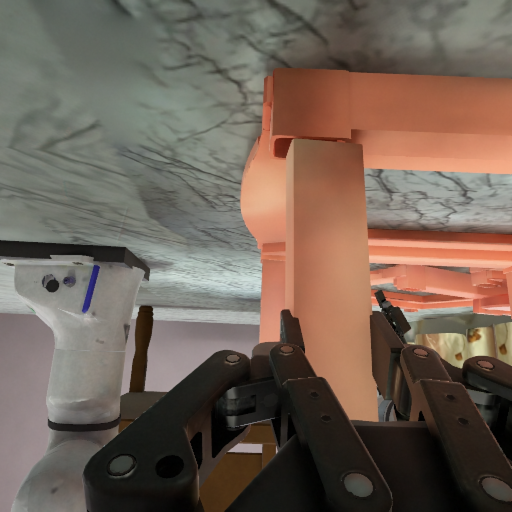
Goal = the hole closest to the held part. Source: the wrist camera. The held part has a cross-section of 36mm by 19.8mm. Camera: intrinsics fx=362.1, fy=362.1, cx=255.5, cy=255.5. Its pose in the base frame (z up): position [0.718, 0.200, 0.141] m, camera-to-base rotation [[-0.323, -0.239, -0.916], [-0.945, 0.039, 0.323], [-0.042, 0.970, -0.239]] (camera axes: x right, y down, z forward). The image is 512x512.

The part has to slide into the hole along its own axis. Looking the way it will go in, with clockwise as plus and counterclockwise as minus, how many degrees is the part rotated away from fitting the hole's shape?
+6°
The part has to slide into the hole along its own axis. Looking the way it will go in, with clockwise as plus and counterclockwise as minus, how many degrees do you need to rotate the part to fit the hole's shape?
-6°
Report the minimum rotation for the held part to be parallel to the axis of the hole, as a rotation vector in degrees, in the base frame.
[-1, -1, 0]
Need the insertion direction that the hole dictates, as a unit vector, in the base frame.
[0.00, 0.00, -1.00]
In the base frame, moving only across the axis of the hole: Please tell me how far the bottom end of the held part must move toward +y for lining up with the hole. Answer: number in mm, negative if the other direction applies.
7.6
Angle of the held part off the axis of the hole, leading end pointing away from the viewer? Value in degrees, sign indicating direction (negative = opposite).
1
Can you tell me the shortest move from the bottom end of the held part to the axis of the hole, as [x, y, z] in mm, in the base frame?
[0.6, 7.6, 0.0]
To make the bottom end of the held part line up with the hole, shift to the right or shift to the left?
Left
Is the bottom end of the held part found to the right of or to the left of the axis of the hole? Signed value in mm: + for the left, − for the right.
-7.6
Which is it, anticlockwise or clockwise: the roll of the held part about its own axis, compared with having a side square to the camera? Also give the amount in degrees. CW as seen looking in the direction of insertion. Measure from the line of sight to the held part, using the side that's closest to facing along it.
Clockwise, 17°
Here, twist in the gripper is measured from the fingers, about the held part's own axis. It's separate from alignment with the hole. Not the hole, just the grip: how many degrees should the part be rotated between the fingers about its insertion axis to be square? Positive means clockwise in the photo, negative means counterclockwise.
-7°
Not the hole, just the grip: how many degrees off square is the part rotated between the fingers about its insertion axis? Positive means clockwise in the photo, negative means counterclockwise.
7°
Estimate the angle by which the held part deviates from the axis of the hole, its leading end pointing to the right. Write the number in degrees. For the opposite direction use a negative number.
-1
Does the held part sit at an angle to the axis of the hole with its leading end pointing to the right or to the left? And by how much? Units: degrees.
Left, 1°
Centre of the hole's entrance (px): [308, 149]
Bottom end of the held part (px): [322, 151]
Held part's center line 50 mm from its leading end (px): [325, 243]
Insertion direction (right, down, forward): [0.04, -0.97, 0.24]
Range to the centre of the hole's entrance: 20.1 cm
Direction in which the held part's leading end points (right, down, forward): [0.03, -0.96, 0.26]
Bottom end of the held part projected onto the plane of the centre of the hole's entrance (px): [322, 147]
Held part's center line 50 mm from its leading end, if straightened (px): [323, 244]
